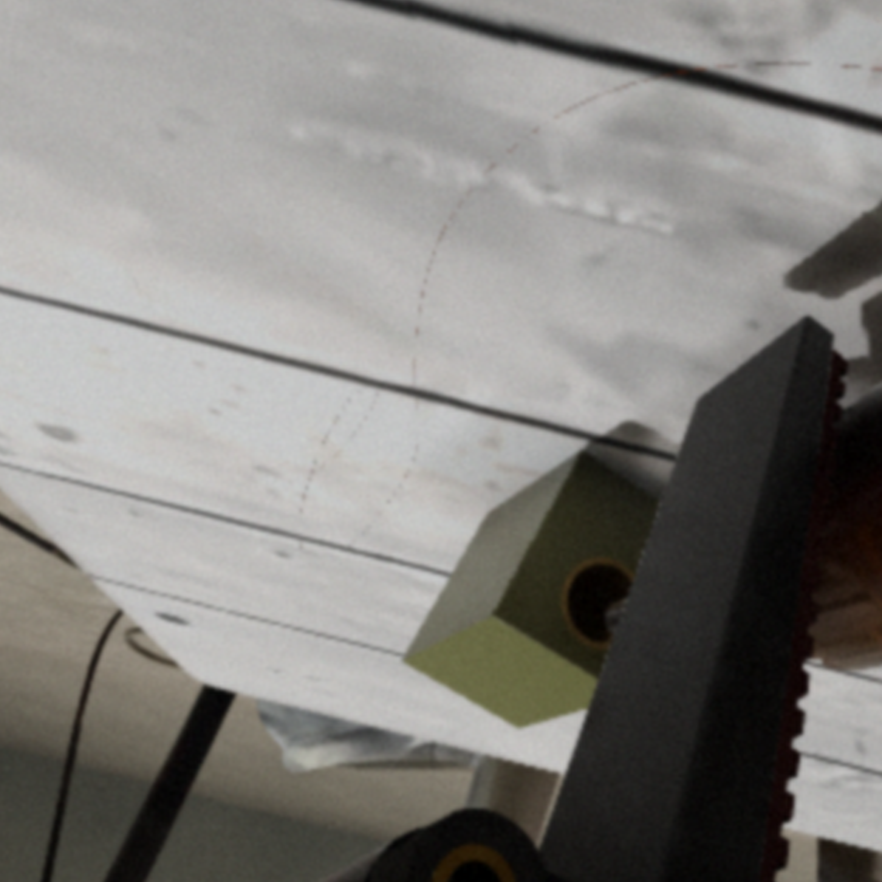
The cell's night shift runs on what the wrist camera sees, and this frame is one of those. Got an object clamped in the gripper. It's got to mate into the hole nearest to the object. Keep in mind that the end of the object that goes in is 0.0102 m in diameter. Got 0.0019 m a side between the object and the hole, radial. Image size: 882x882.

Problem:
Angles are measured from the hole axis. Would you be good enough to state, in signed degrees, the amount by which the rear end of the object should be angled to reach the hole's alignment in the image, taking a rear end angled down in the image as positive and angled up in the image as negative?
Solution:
-1.8°
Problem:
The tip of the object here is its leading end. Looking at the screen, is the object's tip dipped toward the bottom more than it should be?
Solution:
No
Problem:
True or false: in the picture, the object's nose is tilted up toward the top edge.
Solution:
True
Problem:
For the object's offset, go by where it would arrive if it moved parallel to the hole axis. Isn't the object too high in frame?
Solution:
No
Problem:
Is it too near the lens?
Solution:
Yes
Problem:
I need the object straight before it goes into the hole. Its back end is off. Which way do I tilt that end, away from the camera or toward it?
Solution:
Toward the camera.
